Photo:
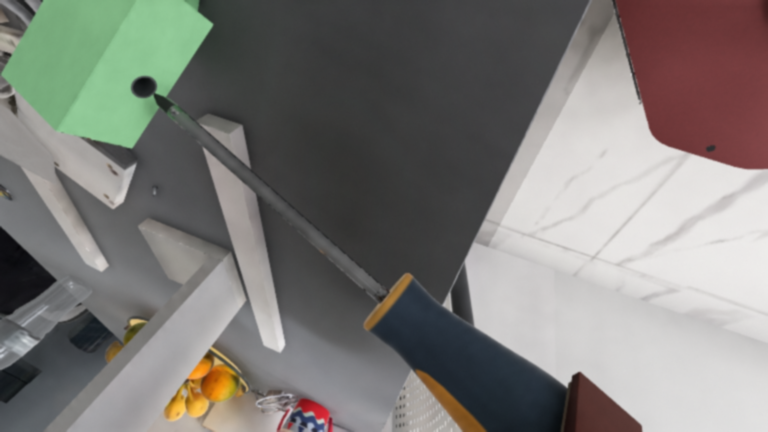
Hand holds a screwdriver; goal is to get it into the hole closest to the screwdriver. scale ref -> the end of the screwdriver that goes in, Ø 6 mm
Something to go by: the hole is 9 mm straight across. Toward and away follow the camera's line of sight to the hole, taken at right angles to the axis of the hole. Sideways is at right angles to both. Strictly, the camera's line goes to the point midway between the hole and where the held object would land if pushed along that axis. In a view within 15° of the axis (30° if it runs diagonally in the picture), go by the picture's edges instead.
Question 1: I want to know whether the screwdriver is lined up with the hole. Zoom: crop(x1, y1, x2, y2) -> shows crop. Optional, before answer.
crop(120, 50, 220, 150)
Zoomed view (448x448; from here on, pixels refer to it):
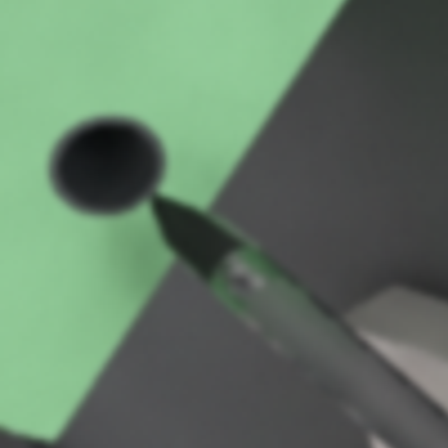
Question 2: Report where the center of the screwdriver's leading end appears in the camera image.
[157, 198]
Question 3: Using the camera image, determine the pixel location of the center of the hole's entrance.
[109, 166]
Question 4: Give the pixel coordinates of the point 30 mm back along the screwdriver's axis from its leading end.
[375, 392]
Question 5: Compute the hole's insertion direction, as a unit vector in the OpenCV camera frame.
[-0.75, -0.63, 0.19]
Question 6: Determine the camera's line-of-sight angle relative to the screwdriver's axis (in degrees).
47°
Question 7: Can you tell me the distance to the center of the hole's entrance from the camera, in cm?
18.5 cm
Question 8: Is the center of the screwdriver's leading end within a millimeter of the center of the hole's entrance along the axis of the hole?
no
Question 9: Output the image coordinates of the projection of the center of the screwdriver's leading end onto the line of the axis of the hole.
[150, 204]
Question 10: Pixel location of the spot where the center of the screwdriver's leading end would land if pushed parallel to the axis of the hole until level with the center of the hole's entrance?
[116, 161]
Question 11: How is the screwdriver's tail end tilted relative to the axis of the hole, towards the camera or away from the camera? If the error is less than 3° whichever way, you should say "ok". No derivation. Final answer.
away
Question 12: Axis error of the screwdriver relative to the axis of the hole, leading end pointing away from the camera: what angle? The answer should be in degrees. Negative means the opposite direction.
-4
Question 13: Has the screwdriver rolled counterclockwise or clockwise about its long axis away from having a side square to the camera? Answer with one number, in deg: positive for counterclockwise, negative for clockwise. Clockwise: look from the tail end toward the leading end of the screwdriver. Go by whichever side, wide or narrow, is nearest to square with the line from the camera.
18
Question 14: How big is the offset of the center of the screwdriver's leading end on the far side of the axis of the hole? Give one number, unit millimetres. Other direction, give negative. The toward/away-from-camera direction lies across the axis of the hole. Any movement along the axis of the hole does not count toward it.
0.1
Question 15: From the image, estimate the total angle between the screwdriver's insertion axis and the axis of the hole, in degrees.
4°
